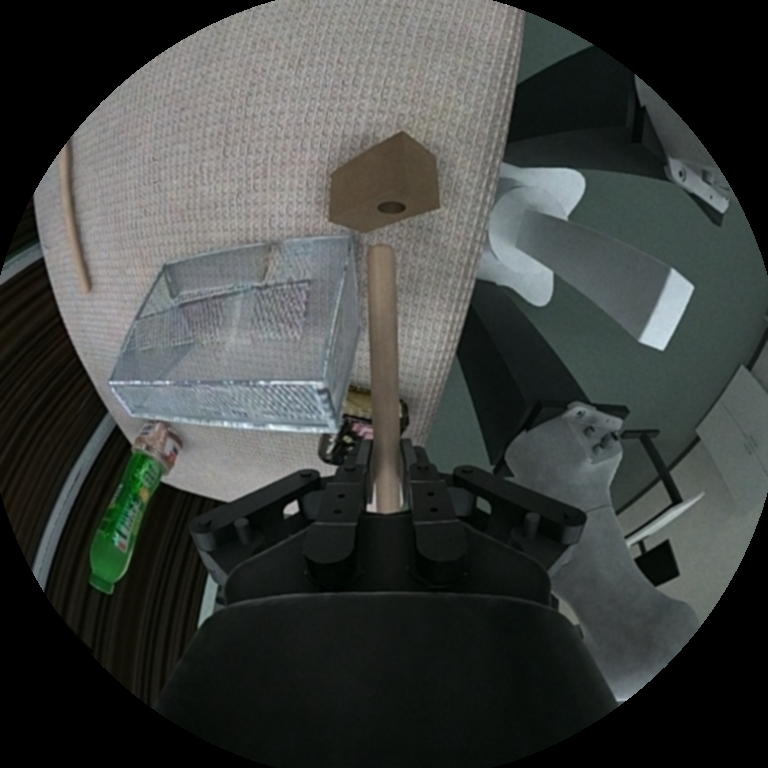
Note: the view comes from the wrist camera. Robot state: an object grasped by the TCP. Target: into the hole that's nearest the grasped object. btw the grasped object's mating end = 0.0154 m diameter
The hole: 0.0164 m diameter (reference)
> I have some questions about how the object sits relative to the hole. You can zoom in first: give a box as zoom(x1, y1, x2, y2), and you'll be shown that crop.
zoom(300, 120, 520, 340)
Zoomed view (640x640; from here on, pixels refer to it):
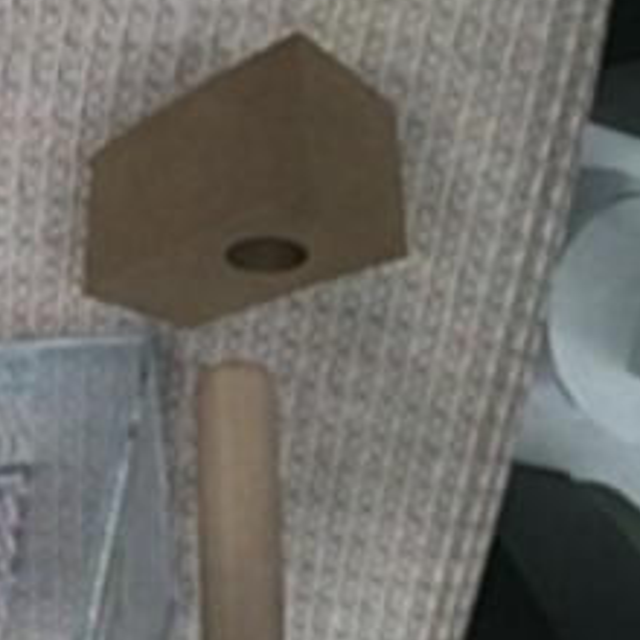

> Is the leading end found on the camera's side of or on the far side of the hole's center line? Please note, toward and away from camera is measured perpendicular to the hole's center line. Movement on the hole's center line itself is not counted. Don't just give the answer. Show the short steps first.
Leading end at (234, 366), hole at (266, 255)
Gap along the axis ≈ 26.4 mm
Pushed straight in, it lands at (234, 245)
Its miss has a component of 10.4 px towards the camera
Scale that way ≈ 2.29 px/mm
Offset = 10.4 / 2.29 = 4.5 mm
Answer: camera's side

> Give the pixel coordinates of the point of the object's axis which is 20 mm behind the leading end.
(238, 467)

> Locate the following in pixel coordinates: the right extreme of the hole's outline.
(308, 256)

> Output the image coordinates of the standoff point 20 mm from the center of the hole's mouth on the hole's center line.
(267, 343)

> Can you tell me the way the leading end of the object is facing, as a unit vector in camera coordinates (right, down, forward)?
[-0.03, -0.99, -0.14]

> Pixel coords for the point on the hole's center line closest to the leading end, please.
(268, 373)
